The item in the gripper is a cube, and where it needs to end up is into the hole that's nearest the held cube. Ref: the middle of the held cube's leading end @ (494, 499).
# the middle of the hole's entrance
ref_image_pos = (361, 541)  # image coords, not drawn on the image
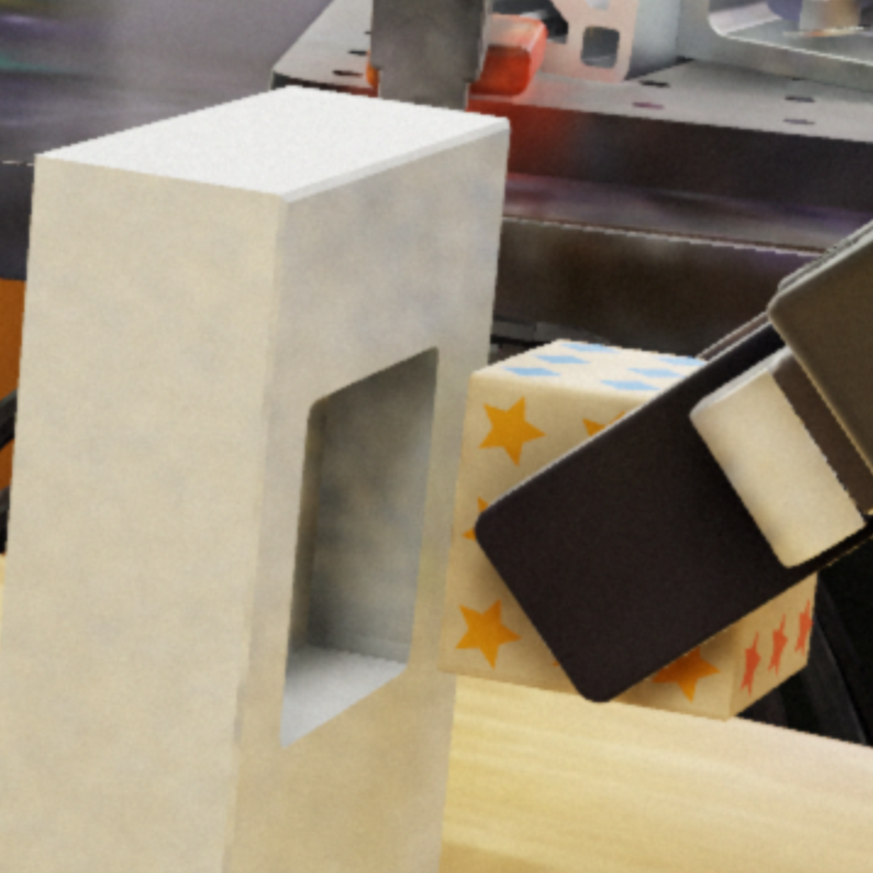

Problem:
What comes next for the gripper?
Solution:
Roll the cube 3° counterclockwise, as seen from its rear end. Move the cube 0.0063 m down in the image and 0.0185 m towards the camera. Then push it straight in.
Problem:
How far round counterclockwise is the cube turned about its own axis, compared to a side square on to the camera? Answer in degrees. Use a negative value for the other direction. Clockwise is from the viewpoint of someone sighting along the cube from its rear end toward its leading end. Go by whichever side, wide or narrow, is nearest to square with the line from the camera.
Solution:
11
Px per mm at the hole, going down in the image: 10.4
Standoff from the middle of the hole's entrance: 0.0063 m
